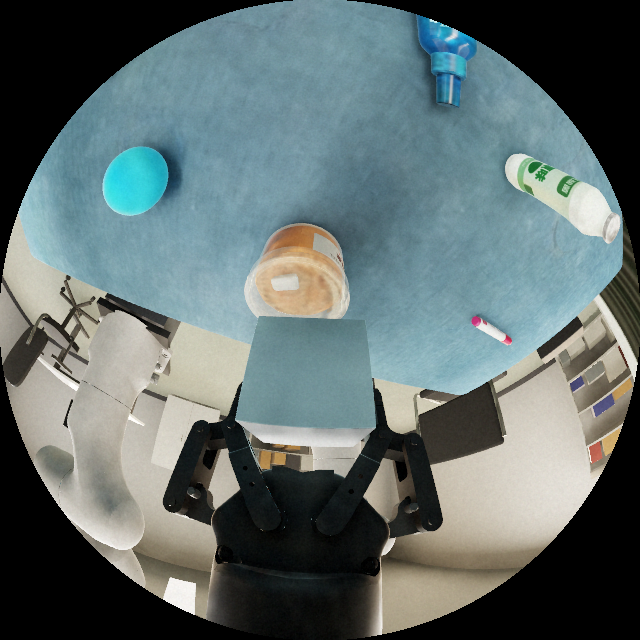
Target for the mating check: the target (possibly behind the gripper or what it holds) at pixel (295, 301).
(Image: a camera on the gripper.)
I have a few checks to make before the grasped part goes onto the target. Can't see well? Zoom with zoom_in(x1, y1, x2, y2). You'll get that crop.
zoom_in(210, 160, 530, 480)
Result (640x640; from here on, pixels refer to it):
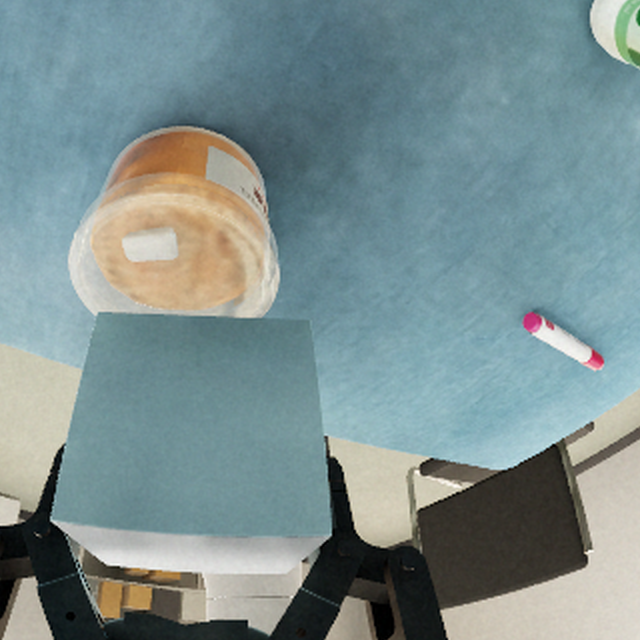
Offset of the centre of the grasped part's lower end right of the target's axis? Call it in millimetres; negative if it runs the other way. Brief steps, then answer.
Leading end at [203, 374], target at [171, 283]
Gap along the axis ≈ 31.4 mm
Pushed straight on, it lands at [207, 313]
Its miss has a component of 38.7 px right
Scale that way ≈ 2.42 px/mm
Offset = 38.7 / 2.42 = 16.0 mm
Final answer: 16.0
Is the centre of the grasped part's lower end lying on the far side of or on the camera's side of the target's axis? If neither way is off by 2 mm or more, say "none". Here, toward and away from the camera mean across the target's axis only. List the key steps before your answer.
Leading end at [203, 374], target at [171, 283]
Gap along the axis ≈ 31.4 mm
Pushed straight on, it lands at [207, 313]
Its miss has a component of 26.4 px away from the camera
Scale that way ≈ 1.67 px/mm
Offset = 26.4 / 1.67 = 15.8 mm
Final answer: Far side
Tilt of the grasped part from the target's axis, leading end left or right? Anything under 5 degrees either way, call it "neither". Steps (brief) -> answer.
Leading end at [203, 374]
50 mm back along its center line: [196, 501]
If it were straight, that would be at [195, 500]
The difference has a component of 0.4 px right
At about 3.07 px/mm, that's 0.4 / 3.07 = 0.1 mm
Its rear end leans asin(0.1 / 50) = 0° that way
Final answer: neither
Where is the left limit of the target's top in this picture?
[67, 272]
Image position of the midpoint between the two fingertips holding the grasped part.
[200, 450]
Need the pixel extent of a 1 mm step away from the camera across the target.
1.8
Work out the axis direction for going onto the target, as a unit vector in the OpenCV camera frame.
[0.03, -0.76, 0.65]
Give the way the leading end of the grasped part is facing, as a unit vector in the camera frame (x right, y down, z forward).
[0.03, -0.76, 0.65]
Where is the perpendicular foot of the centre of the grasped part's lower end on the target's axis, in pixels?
[162, 345]
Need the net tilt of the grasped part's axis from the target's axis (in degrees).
1 degree
